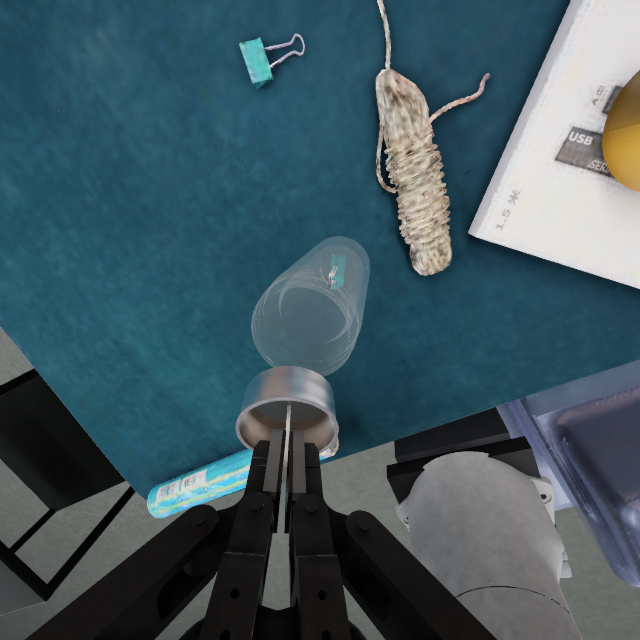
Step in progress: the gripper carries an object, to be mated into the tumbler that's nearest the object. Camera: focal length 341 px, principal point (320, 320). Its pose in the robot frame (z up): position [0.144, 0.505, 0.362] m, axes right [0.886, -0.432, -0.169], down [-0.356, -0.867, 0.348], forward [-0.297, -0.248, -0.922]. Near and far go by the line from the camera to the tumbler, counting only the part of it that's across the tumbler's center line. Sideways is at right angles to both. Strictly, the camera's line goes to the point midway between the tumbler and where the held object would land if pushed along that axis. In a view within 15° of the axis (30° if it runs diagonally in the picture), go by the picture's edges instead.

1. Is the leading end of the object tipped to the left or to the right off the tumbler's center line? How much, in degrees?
Left, 16 degrees
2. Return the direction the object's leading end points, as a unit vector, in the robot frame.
[-0.04, 0.33, -0.94]
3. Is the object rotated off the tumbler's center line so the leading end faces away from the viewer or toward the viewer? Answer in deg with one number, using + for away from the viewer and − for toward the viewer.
-11
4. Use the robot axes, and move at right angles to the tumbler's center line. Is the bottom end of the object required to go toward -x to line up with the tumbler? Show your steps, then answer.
Move to the right ≈ -10.2 mm, along [0.63, -0.78, 0.00]
Move away from the viewer ≈ -26.0 mm, along [-0.78, -0.63, 0.00]
x: -10.2 × 0.63 + -26.0 × -0.78 = 13.9 mm
Answer: No
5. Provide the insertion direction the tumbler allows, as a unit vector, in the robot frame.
[0.00, 0.00, -1.00]
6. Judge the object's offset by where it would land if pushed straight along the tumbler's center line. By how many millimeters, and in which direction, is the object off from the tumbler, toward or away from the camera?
26.0 mm away from the camera
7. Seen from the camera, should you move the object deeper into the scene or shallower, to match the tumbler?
Shallower
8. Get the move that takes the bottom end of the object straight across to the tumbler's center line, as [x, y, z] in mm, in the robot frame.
[13.8, 24.3, 0.0]
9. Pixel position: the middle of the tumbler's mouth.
(301, 333)
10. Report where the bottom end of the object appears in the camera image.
(289, 397)
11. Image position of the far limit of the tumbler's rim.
(283, 369)
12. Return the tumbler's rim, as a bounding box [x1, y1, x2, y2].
[256, 287, 348, 374]
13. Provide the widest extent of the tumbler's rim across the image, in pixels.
94 px
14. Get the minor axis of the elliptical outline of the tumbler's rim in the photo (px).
84 px
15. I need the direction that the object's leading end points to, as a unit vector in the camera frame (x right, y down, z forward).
[-0.02, -0.60, 0.80]
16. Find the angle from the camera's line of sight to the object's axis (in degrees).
50 degrees
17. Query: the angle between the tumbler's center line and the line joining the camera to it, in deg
26 degrees
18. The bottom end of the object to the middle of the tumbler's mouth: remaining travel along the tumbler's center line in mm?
23.8 mm
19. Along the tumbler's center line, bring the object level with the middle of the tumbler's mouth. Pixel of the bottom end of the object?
(299, 375)
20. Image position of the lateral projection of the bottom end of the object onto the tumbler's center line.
(291, 350)
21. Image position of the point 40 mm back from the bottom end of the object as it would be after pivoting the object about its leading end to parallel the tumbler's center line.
(266, 448)
